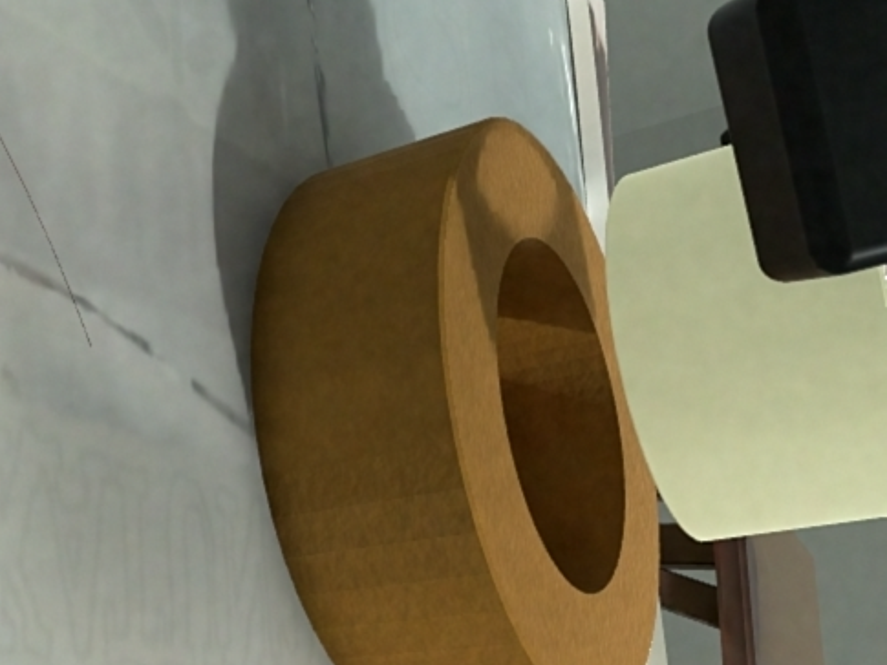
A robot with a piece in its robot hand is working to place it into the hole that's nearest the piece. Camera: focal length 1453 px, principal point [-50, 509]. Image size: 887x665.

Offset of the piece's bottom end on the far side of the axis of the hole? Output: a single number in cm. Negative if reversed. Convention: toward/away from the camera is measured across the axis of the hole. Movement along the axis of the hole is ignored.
-0.1

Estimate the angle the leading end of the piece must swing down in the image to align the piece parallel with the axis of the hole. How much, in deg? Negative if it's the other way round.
-1
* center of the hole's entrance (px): [565, 414]
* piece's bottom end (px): [668, 357]
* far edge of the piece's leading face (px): [711, 351]
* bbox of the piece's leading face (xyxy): [604, 176, 724, 540]
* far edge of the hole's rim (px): [615, 403]
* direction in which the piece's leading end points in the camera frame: [-0.75, 0.16, 0.64]

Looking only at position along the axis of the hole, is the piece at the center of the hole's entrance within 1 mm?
no
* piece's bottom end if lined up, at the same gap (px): [677, 394]
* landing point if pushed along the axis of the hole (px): [557, 379]
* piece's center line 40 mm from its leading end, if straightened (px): [872, 317]
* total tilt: 1°
